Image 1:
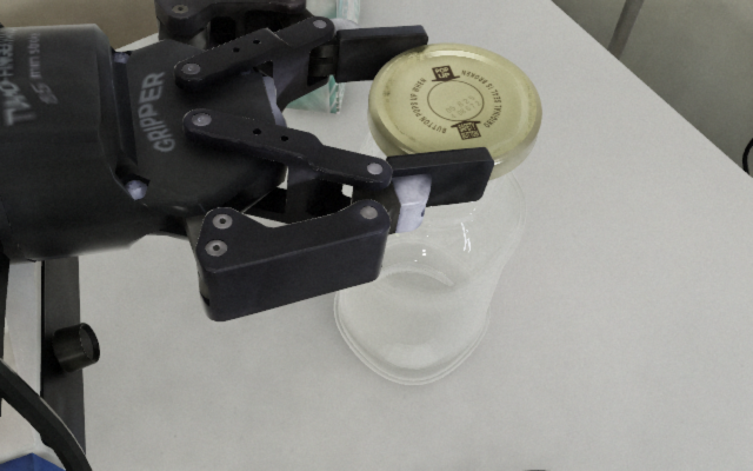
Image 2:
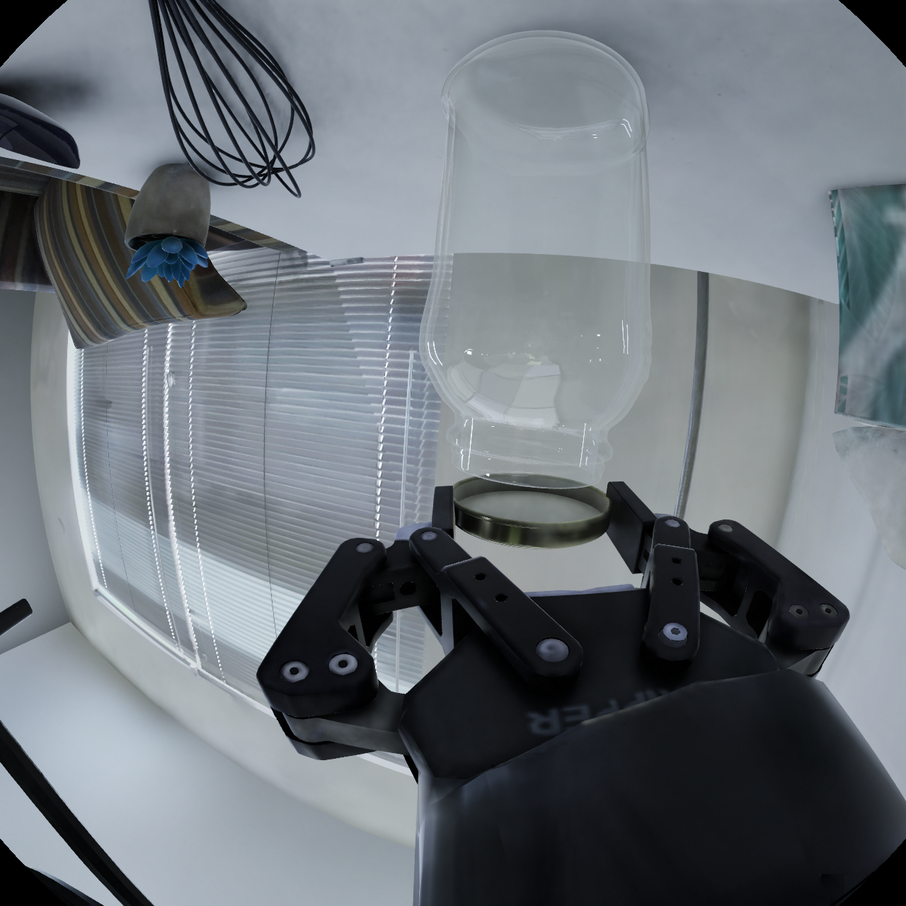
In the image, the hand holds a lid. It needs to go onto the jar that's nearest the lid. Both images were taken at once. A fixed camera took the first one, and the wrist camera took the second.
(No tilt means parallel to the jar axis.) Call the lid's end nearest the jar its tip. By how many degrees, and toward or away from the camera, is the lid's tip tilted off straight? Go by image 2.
2 degrees, toward the camera.
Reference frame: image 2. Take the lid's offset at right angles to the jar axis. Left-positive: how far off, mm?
-2.9 mm
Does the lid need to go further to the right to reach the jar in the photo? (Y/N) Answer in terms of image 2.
N
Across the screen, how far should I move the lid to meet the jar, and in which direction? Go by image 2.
2.9 mm to the left
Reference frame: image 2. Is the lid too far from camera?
Yes
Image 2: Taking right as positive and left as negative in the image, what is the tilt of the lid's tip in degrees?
-3°
